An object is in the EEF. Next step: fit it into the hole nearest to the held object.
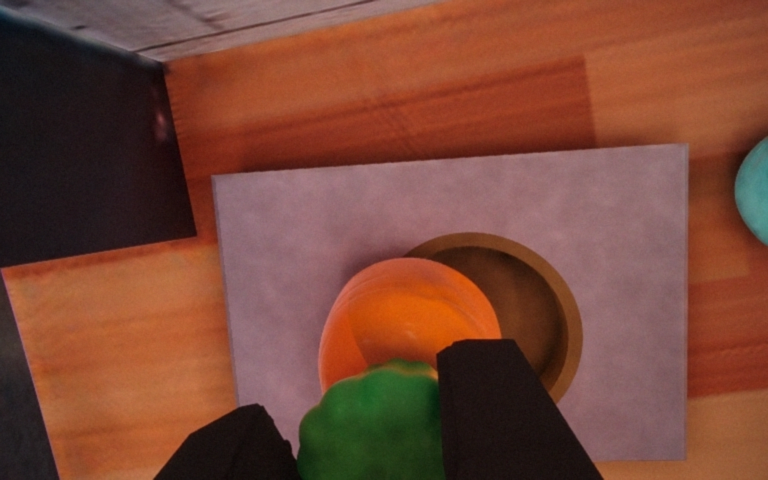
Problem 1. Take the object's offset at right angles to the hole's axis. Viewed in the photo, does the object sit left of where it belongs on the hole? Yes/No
Yes
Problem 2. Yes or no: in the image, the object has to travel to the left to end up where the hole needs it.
No
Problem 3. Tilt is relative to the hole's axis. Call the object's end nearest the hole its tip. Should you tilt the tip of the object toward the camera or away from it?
away
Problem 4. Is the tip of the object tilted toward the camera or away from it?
toward
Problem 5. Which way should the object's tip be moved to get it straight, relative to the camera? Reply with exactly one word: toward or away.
away
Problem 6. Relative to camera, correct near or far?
Far
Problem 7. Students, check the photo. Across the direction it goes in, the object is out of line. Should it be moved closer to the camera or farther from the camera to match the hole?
Farther
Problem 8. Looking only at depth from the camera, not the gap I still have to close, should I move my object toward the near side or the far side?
Toward the far side.
